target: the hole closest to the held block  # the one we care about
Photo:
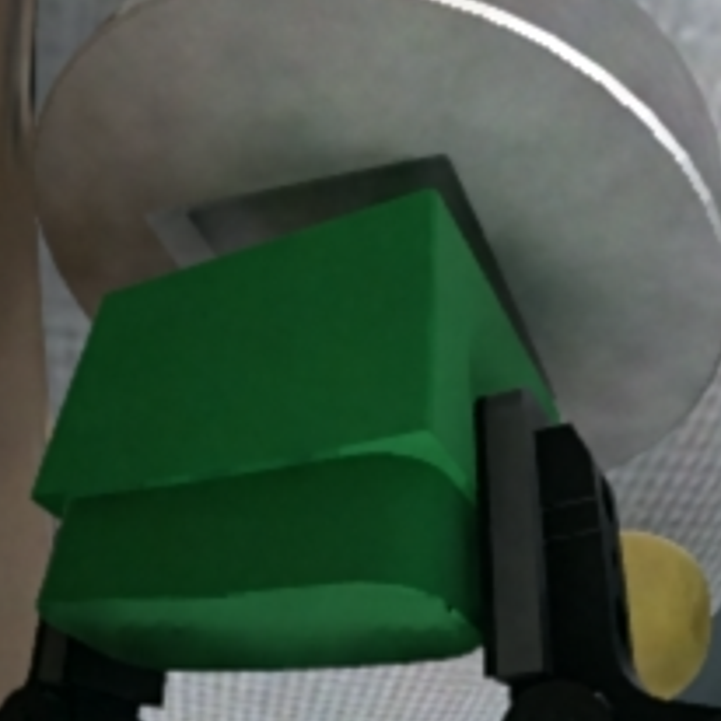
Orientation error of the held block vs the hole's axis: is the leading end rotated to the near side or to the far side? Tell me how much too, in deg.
4° to the far side

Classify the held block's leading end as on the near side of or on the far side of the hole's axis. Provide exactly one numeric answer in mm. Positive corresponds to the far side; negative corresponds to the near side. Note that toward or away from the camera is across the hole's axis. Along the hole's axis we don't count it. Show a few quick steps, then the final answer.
Leading end at [341, 364], hole at [353, 312]
Gap along the axis ≈ 14.6 mm
Pushed straight in, it lands at [363, 303]
Its miss has a component of 11.4 px to the near side
Scale that way ≈ 3.3 px/mm
Offset = 11.4 / 3.3 = 3.5 mm
So: -3.5

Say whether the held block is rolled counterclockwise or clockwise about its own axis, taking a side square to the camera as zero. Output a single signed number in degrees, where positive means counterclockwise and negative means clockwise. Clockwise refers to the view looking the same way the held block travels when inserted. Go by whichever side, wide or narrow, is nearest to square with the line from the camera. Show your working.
Across its leading end, its midline runs from [200, 397] to [509, 320]
Square to the camera, that would run from [169, 341] to [514, 382]
So it's rolled about 32° counterclockwise
So: 32

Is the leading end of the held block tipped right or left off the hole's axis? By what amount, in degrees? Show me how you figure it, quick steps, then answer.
Leading end at [341, 364]
50 mm back along its center line: [309, 635]
If it were straight, that would be at [245, 624]
The difference has a component of 62.6 px right
At about 7.0 px/mm, that's 62.6 / 7.0 = 8.9 mm
Its rear end leans asin(8.9 / 50) = 10° that way, so its leading end points left
So: 10° left

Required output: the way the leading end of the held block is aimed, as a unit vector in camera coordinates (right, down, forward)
[0.08, -0.65, 0.75]

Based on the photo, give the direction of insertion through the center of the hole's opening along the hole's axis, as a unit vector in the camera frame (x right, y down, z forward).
[0.27, -0.64, 0.72]
